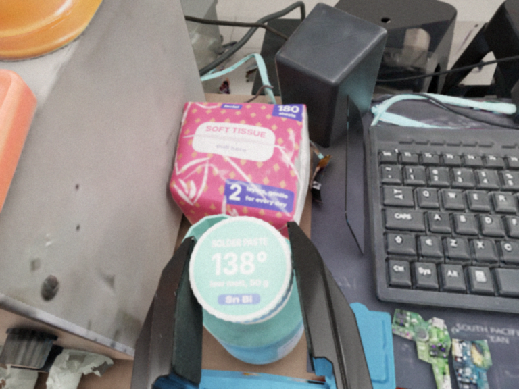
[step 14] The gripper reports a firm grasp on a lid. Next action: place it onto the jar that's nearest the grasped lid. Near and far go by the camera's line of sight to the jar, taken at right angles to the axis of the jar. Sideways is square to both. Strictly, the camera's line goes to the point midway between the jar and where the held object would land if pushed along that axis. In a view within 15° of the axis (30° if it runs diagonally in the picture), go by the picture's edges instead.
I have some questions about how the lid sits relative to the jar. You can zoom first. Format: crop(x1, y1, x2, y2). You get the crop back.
crop(130, 129, 390, 389)
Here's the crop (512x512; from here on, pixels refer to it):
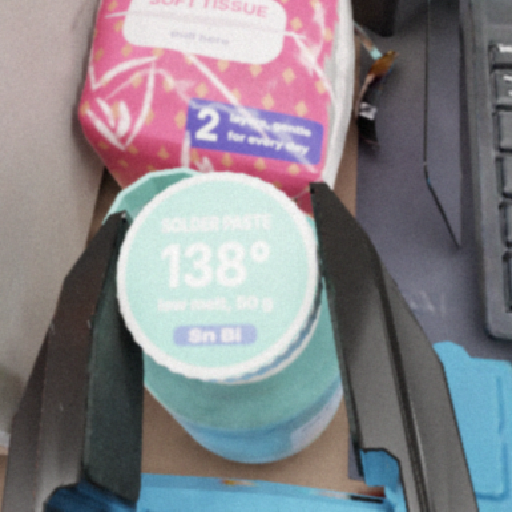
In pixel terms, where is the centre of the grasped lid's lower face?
(226, 279)
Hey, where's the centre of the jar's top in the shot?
(171, 230)
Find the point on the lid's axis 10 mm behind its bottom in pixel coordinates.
(217, 271)
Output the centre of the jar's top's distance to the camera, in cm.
15.8 cm
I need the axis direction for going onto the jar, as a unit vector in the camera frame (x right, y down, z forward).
[0.07, 0.53, 0.85]
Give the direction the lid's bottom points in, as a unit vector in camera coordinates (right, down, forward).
[0.13, 0.35, 0.93]
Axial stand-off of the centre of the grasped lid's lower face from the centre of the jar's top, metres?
0.012 m
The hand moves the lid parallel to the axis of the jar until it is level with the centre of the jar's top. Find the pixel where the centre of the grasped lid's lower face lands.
(232, 299)
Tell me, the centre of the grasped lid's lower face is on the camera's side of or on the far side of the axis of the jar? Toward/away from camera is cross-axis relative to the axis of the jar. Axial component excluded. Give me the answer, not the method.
Camera's side
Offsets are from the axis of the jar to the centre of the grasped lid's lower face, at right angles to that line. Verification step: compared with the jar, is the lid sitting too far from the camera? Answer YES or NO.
NO
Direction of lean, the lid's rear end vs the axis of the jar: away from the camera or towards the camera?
Towards
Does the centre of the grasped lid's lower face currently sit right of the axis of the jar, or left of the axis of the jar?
Right
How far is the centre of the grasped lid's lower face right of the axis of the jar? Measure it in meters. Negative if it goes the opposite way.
0.007
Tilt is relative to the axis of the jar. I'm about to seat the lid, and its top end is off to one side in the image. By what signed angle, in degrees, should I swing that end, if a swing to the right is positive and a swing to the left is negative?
8°
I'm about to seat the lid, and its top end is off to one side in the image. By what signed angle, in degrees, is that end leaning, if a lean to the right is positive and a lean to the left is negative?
-8°
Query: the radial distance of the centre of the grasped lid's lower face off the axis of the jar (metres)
0.022
